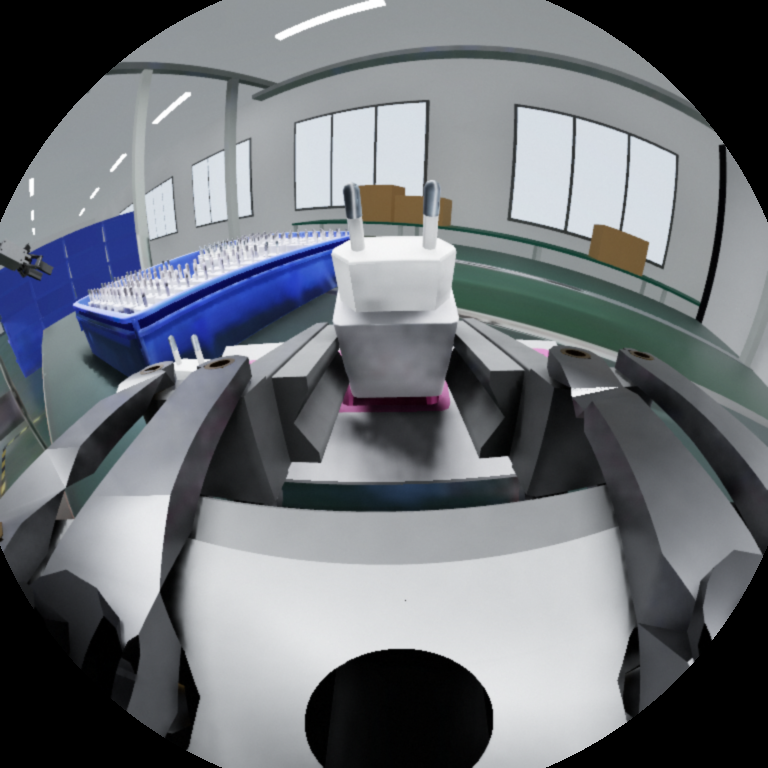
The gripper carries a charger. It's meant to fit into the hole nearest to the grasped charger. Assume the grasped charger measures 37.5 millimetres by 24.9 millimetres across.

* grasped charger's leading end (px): (396, 372)
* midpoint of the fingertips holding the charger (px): (396, 348)
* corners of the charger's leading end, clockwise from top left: (355, 351), (437, 349), (443, 397), (351, 398)
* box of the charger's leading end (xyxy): [351, 349, 443, 398]
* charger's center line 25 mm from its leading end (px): (395, 333)
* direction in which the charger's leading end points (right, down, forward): [0.05, 0.54, 0.84]
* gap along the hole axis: 0.0068 m
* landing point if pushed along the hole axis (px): (396, 382)
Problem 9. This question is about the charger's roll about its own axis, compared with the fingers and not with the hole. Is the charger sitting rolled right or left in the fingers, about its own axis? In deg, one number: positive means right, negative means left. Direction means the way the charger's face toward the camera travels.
0
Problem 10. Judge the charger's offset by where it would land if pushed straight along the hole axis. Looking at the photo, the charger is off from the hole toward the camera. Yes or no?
Yes
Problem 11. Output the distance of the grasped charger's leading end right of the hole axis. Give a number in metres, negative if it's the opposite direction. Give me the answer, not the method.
0.0031
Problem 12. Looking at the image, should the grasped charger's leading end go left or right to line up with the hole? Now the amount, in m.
0.0031 m left
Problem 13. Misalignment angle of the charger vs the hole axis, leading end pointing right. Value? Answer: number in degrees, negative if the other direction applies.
1
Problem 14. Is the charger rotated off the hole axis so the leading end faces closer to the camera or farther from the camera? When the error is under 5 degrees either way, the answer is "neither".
neither
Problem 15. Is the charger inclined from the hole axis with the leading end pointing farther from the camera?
yes
